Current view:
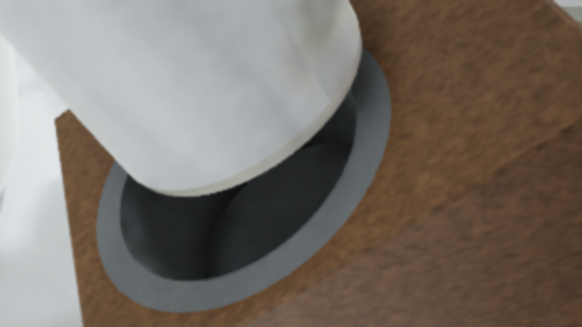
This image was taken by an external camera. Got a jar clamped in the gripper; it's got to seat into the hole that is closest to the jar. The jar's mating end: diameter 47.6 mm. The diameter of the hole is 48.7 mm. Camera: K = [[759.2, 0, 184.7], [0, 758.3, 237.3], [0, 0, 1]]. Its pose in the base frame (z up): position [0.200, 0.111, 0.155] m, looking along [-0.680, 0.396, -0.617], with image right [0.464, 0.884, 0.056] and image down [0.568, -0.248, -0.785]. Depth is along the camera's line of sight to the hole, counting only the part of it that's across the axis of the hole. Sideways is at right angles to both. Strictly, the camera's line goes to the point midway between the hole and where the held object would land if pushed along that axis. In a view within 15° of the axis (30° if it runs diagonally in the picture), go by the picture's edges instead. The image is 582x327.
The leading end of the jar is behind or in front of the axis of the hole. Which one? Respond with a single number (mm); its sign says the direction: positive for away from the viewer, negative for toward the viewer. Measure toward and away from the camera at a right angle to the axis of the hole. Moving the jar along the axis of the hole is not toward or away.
+5.8
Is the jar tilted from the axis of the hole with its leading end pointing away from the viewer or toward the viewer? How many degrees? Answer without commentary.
5 deg toward
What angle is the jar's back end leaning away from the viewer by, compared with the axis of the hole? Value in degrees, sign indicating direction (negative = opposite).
+5
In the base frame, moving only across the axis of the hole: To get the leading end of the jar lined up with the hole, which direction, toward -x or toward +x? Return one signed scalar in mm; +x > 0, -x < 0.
+5.1
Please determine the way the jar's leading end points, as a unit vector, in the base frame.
[0.17, 0.57, -0.81]
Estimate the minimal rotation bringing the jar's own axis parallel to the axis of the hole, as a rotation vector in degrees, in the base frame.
[5, 3, 3]
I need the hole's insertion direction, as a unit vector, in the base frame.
[0.09, 0.64, -0.76]
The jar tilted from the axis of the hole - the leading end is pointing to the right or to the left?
Left
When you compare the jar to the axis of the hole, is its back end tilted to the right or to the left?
Right
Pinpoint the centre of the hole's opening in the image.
(227, 160)
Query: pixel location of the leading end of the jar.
(242, 102)
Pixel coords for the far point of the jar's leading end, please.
(199, 58)
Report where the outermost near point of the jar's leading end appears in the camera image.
(299, 158)
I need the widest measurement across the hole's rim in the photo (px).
277
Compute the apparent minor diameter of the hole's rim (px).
175
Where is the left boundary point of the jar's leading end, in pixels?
(142, 181)
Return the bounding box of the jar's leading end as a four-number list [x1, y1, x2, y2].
[137, 12, 364, 200]
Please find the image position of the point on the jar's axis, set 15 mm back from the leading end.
(198, 39)
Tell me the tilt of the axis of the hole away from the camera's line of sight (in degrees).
50
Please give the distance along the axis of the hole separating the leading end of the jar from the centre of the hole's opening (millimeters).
3.0
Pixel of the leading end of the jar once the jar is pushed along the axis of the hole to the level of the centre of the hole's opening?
(251, 112)
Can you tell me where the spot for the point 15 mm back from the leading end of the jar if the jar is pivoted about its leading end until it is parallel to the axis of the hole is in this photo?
(196, 46)
